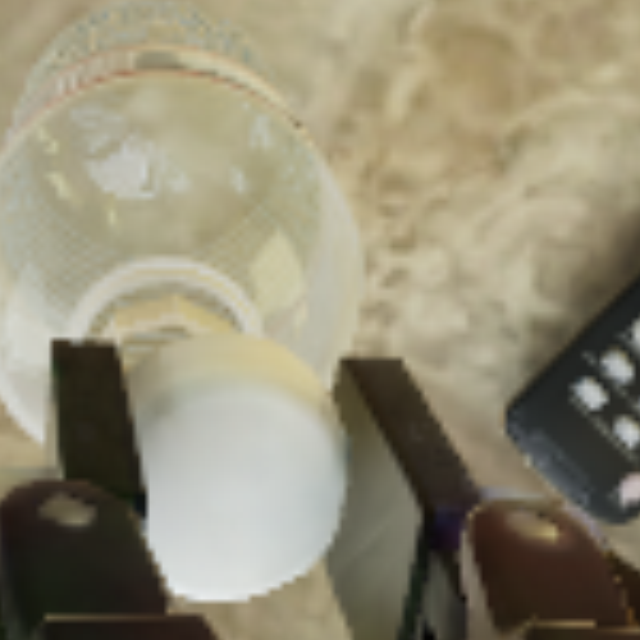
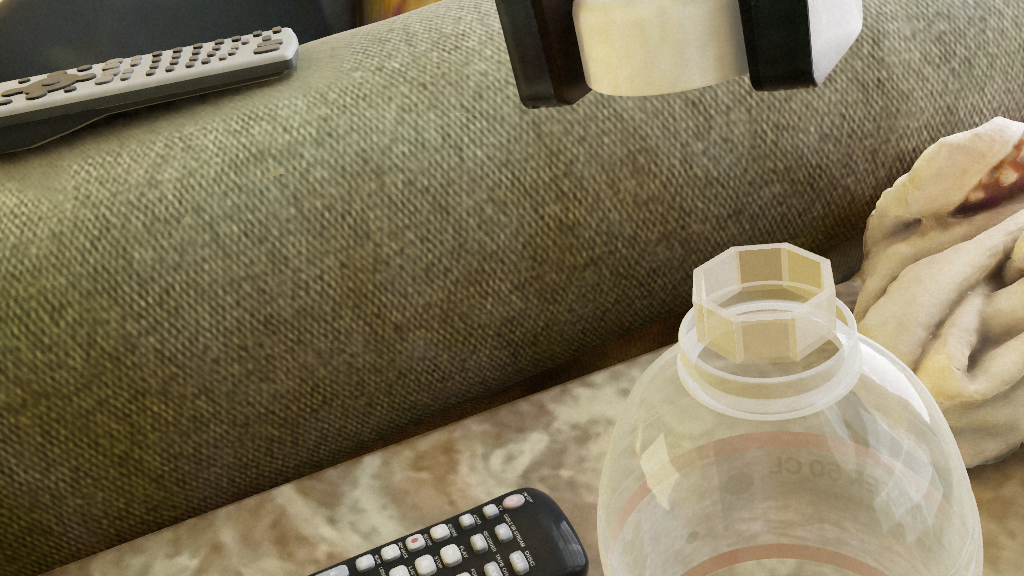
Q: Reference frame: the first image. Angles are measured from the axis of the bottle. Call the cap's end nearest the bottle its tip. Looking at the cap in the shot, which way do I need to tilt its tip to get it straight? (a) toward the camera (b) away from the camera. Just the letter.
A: b
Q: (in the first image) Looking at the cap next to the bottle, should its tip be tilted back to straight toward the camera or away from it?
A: Its tip should be tilted back away from the camera.
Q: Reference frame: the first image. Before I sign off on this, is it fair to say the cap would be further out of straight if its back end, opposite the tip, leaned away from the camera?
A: Yes
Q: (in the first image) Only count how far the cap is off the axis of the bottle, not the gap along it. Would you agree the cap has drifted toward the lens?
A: Yes
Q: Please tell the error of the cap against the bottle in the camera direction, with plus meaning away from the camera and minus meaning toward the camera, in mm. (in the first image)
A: -7.0 mm
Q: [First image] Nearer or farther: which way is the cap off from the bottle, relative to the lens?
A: Nearer
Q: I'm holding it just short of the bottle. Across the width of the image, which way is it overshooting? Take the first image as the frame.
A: To the right.
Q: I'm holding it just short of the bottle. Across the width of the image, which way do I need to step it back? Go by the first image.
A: To the left.
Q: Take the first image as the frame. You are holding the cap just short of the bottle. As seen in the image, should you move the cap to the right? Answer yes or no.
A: No
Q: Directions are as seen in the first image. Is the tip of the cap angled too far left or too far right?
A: Too far left
